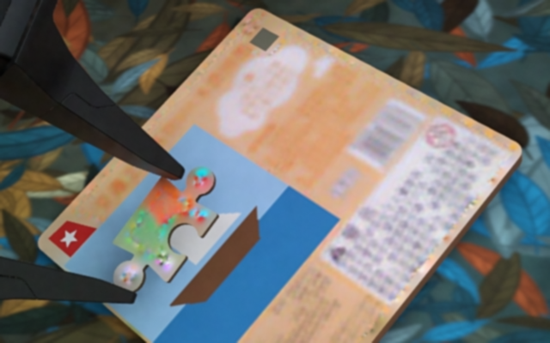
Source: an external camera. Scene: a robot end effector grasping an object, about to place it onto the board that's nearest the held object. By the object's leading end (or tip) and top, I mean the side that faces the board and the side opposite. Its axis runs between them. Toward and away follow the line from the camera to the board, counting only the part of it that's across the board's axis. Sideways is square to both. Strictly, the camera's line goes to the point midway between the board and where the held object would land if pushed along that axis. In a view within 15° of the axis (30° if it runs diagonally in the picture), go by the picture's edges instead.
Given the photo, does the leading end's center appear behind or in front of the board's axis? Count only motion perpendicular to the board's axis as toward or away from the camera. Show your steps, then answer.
Leading end at (166, 230), board at (265, 198)
Gap along the axis ≈ 39.4 mm
Pushed straight on, it lands at (204, 275)
Its miss has a component of 26.2 px toward the viewer
Scale that way ≈ 2.12 px/mm
Offset = 26.2 / 2.12 = 12.4 mm
Answer: In front

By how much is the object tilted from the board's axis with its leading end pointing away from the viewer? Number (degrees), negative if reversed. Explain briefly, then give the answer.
Leading end at (166, 230)
10 mm back along its center line: (156, 223)
If it were straight, that would be at (155, 217)
The difference has a component of 4.7 px toward the viewer
At about 2.32 px/mm, that's 4.7 / 2.32 = 2.0 mm
Its top leans asin(2.0 / 10) = 12° that way, so its leading end points away from the viewer
Answer: 12

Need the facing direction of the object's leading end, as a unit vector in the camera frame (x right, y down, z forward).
[0.25, 0.30, 0.92]

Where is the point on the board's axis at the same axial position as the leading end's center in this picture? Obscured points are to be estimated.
(234, 147)
